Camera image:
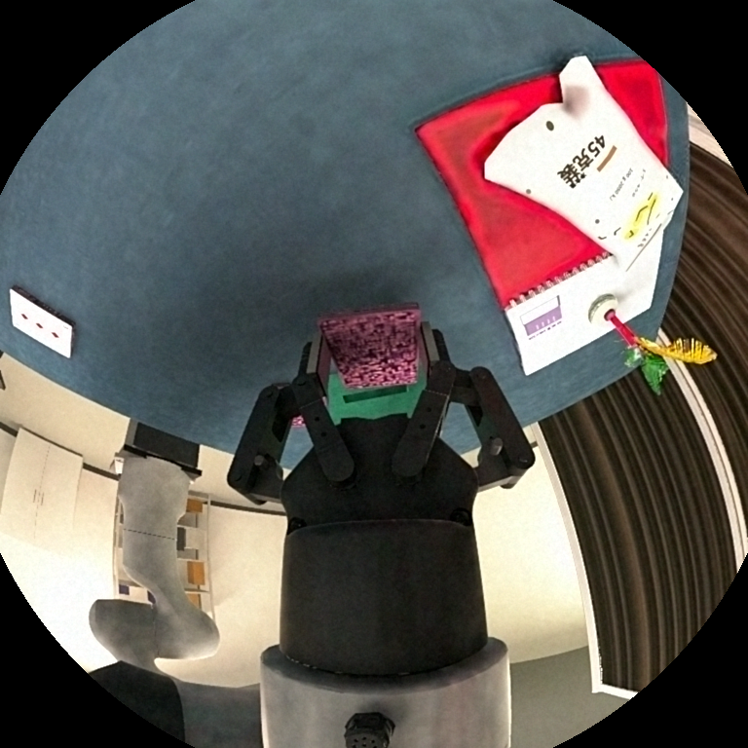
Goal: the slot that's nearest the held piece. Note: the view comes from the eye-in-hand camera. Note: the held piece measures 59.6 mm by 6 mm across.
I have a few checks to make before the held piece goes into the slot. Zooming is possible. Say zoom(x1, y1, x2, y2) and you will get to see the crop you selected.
zoom(280, 250, 480, 450)
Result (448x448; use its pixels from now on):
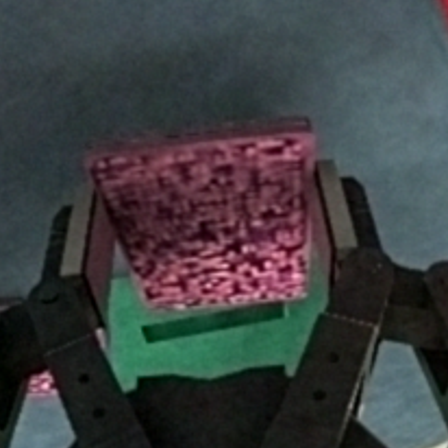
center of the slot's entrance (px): (213, 321)
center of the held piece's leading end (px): (226, 297)
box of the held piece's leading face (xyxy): [148, 283, 305, 312]
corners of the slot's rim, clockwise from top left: (139, 326), (284, 298), (289, 316), (141, 344)
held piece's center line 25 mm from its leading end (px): (220, 263)
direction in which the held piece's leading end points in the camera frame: [0.10, 0.48, 0.87]
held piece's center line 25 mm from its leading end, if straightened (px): (219, 257)
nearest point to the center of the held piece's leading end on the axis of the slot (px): (204, 278)
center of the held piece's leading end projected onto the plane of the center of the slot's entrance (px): (233, 339)
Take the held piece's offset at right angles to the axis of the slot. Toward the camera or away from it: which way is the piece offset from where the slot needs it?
Toward
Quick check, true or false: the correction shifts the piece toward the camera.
False
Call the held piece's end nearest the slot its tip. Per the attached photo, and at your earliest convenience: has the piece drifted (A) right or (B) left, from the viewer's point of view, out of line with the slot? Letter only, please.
A
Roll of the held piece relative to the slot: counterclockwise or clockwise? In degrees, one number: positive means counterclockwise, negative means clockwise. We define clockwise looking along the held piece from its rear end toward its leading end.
-6
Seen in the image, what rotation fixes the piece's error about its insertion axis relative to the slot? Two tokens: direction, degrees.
anticlockwise 6
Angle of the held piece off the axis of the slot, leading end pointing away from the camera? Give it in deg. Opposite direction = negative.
+6
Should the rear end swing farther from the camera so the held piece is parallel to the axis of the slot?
yes
